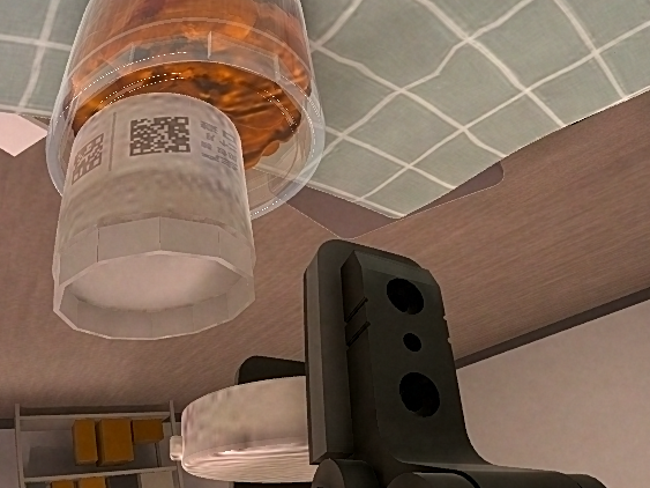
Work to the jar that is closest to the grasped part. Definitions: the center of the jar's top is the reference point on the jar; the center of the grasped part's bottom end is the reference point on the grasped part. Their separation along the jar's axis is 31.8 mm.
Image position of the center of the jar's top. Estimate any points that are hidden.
(155, 303)
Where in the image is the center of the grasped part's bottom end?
(311, 416)
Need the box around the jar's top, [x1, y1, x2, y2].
[53, 251, 254, 339]
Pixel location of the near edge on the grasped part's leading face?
(334, 374)
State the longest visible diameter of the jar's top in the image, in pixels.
201
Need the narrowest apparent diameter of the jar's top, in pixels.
87
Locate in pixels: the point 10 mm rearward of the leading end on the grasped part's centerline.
(314, 463)
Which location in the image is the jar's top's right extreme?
(257, 291)
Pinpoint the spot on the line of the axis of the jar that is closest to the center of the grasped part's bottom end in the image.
(166, 440)
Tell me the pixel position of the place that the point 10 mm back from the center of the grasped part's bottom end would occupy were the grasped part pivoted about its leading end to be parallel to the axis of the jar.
(320, 463)
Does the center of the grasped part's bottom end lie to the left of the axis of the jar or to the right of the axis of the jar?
Right
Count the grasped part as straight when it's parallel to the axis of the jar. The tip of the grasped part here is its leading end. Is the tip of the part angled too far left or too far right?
Too far right
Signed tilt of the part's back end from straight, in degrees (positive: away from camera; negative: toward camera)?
-4.4°
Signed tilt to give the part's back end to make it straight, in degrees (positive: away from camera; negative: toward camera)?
+4.4°
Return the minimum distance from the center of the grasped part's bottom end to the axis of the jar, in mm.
32
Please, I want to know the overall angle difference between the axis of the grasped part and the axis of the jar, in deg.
8.2
